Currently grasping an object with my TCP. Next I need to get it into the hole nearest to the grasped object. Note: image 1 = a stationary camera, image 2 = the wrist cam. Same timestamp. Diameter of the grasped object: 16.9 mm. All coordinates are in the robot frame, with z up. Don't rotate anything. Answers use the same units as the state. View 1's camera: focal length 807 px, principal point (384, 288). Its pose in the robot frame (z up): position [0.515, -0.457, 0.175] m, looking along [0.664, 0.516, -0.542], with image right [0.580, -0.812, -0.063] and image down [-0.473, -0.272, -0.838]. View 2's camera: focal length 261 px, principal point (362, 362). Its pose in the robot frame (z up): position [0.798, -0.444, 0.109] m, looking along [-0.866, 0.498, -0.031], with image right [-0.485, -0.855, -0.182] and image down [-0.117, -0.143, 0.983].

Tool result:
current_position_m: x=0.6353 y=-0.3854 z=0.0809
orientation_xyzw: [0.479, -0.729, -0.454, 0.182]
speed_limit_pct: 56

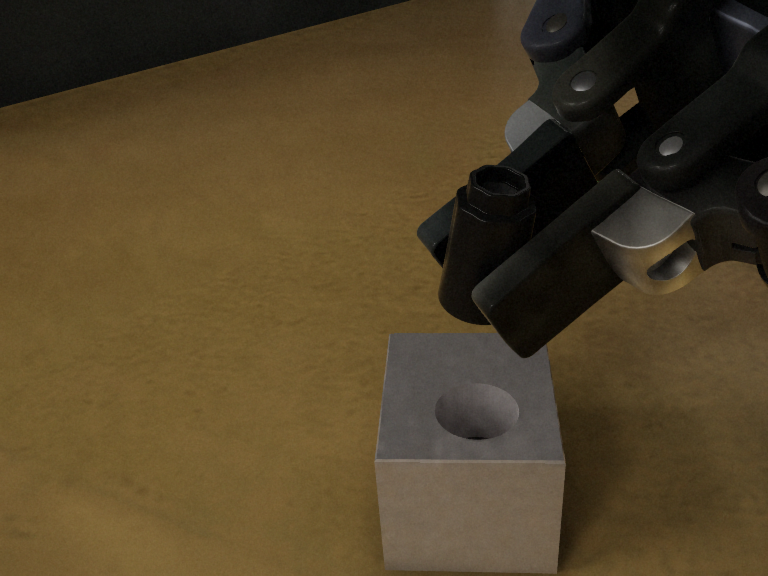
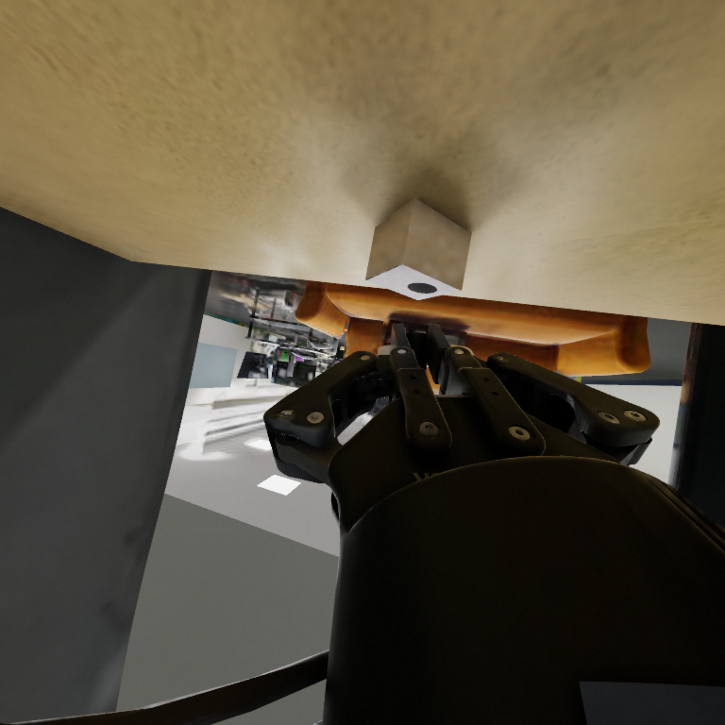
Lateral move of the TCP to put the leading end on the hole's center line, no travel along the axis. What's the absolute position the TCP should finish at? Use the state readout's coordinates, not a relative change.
x=0.6354 y=-0.3850 z=0.0809
